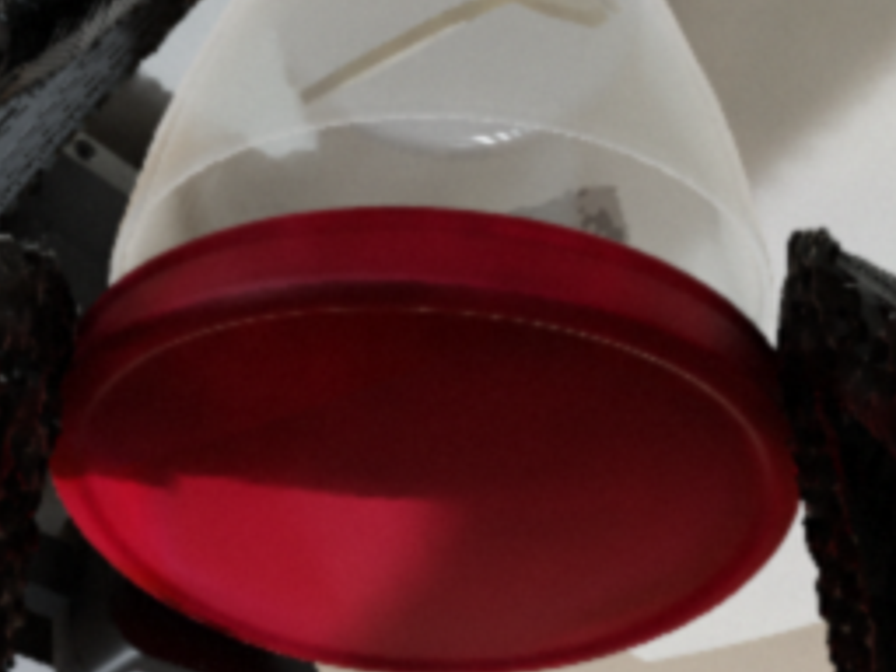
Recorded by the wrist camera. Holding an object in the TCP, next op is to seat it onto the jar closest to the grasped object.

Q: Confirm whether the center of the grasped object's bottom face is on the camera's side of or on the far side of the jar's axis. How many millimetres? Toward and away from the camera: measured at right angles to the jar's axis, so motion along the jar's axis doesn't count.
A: Far side, 8.7 mm

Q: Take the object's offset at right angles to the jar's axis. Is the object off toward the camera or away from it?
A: away

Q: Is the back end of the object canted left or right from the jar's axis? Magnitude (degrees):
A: Left, 1°

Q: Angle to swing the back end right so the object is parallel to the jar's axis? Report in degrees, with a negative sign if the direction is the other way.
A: 1

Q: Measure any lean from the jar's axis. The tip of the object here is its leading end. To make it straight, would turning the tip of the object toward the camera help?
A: Yes

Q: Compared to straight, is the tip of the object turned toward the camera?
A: No
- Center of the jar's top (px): (439, 360)
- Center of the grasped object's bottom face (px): (422, 483)
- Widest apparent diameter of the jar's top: 669 px
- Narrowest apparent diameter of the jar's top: 380 px
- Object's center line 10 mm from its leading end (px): (418, 545)

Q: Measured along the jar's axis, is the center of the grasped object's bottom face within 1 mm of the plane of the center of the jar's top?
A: No
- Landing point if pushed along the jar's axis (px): (427, 392)
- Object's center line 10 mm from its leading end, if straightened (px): (419, 550)
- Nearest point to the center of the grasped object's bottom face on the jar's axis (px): (435, 455)
